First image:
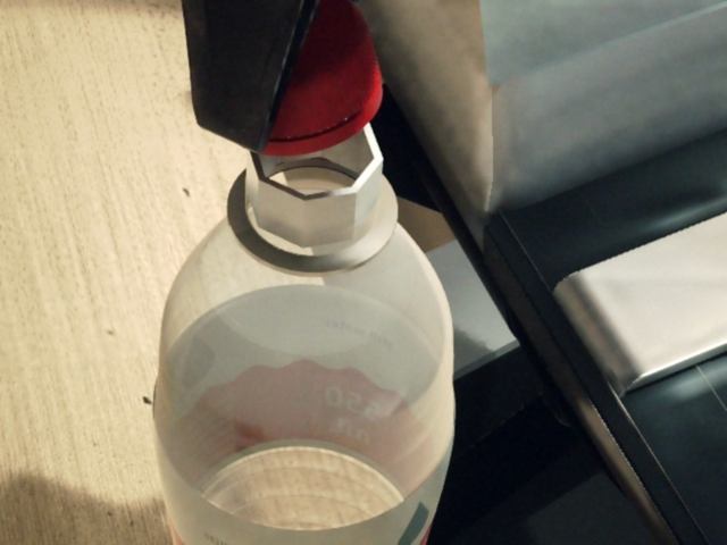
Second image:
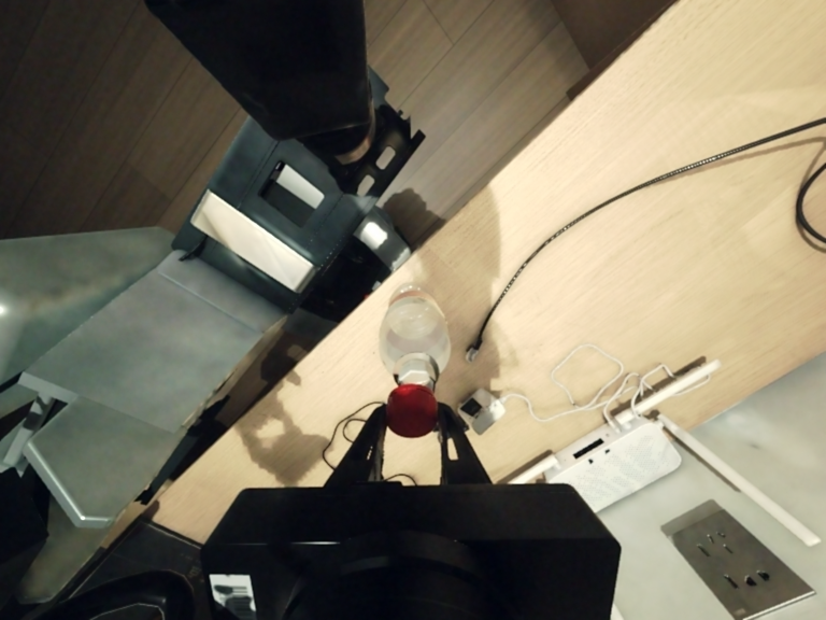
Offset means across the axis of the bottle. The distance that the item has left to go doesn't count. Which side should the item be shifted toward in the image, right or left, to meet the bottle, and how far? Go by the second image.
Right, 3.6 mm
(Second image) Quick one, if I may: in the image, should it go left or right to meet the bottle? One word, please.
right
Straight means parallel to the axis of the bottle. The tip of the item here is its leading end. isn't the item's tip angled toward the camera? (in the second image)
yes
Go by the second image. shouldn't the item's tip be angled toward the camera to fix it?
no
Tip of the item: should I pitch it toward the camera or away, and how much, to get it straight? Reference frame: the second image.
Away, 13°
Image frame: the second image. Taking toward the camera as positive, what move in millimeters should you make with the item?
4.6 mm
